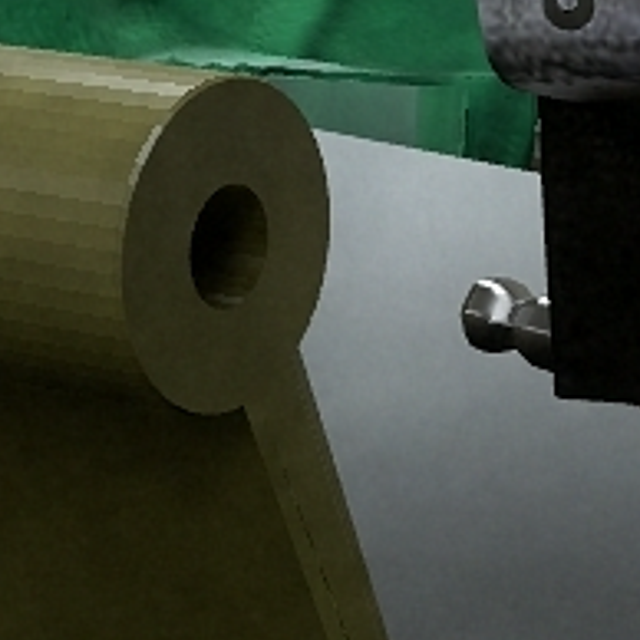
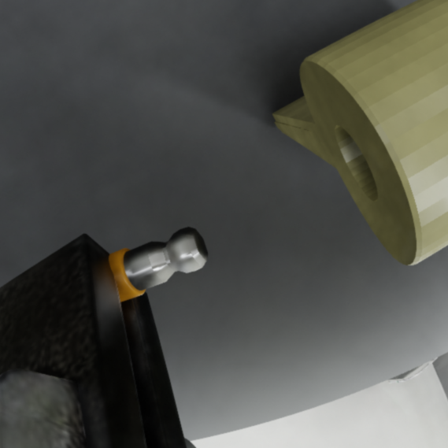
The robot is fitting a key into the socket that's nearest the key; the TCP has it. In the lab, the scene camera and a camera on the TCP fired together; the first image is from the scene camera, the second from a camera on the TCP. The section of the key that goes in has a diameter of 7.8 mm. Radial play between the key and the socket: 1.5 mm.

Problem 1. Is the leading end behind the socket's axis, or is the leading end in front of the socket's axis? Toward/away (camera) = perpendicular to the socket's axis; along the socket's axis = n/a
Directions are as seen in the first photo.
behind

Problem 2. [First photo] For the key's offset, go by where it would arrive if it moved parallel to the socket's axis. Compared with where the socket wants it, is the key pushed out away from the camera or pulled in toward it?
Pushed out

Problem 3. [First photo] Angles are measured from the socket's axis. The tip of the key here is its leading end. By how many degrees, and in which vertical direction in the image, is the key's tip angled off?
6° up

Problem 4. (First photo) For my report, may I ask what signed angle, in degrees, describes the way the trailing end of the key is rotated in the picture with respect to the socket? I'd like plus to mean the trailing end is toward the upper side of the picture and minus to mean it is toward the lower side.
-6°

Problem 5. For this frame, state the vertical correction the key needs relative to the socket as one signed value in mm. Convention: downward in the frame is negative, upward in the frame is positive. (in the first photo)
+1.9 mm
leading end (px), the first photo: x=476, y=308
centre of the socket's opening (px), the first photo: x=229, y=246
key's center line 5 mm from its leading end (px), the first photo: x=526, y=323
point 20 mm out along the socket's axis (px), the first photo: x=422, y=276
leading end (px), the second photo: x=201, y=244
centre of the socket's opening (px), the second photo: x=356, y=163
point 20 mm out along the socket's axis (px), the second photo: x=223, y=235
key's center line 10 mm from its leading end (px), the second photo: x=142, y=268
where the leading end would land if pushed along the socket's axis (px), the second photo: x=350, y=164
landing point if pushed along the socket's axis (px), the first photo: x=245, y=271

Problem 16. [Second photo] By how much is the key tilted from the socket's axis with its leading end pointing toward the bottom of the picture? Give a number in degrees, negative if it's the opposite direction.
5
